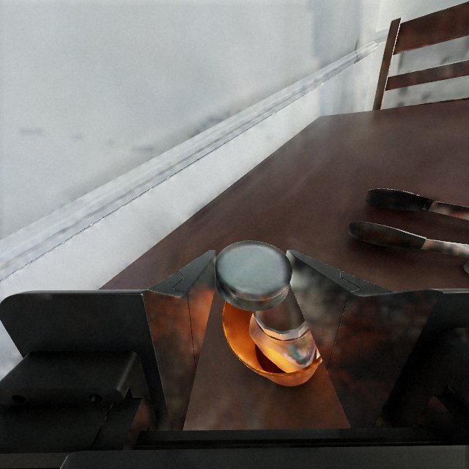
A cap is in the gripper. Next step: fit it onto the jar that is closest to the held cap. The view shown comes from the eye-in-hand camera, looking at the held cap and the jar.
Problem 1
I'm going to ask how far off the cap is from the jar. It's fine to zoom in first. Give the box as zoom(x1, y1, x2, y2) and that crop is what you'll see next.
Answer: zoom(170, 200, 330, 360)
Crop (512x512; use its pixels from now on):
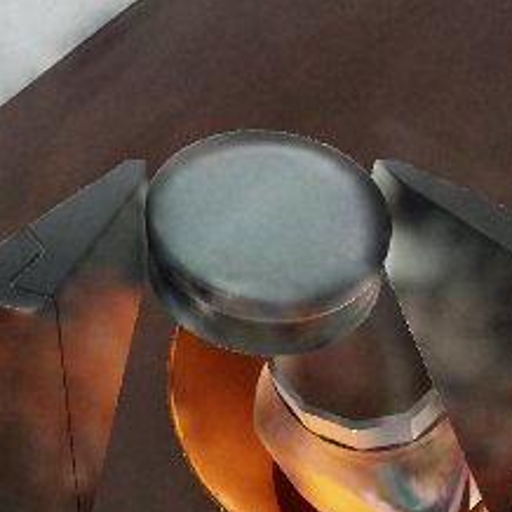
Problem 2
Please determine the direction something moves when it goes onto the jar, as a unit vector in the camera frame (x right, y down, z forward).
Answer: [0.27, 0.72, 0.64]
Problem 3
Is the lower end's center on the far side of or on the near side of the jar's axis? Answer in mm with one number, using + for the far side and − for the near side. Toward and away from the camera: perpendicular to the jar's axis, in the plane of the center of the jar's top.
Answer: 9
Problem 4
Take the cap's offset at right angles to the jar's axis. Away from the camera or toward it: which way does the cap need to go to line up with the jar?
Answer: toward
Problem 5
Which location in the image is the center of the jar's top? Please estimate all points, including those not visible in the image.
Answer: [355, 328]
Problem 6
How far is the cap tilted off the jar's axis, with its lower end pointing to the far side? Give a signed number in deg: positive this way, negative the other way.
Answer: -6
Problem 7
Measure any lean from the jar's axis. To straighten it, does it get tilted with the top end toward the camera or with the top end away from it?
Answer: Top toward
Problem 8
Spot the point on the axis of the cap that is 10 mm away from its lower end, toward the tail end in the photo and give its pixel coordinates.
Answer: [265, 212]
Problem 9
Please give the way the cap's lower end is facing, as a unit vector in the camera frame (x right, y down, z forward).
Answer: [-0.01, 0.83, 0.56]
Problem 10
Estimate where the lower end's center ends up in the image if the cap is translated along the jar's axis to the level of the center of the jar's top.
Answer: [280, 302]
